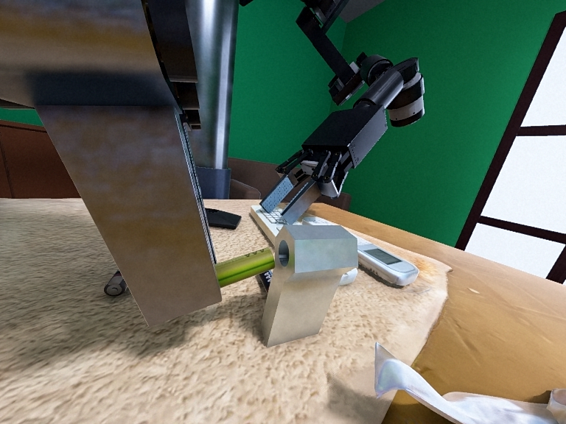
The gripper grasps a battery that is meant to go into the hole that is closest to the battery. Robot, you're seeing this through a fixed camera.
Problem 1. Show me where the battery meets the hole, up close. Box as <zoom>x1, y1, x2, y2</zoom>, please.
<zoom>200, 220, 310, 330</zoom>
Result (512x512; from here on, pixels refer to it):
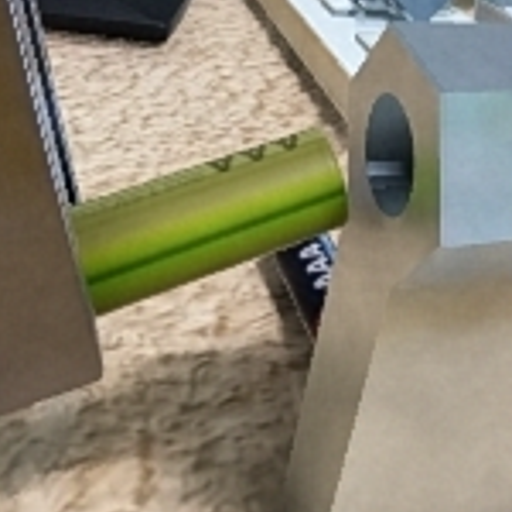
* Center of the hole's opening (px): (388, 154)
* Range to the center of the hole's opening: 8.2 cm
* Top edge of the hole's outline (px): (384, 92)
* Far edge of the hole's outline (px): (365, 156)
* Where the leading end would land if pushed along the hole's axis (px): (357, 172)
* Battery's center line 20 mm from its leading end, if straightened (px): (131, 187)
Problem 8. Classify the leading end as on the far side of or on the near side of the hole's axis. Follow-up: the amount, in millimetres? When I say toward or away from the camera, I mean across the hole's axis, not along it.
Far side, 8.3 mm
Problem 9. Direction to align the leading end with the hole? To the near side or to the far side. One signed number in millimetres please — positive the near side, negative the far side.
8.3
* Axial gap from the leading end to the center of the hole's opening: 2.5 mm
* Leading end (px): (334, 174)
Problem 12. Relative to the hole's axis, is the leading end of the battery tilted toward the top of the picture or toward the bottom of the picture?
Up
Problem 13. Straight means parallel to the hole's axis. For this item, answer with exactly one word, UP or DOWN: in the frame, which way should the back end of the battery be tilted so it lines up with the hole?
UP
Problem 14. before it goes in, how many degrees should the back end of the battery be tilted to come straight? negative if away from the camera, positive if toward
+8°
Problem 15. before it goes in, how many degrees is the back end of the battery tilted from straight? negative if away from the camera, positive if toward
-8°
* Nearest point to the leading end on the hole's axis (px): (363, 155)
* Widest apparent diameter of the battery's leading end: 103 px
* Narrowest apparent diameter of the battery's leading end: 21 px
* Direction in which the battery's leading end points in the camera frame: [0.91, -0.24, 0.33]
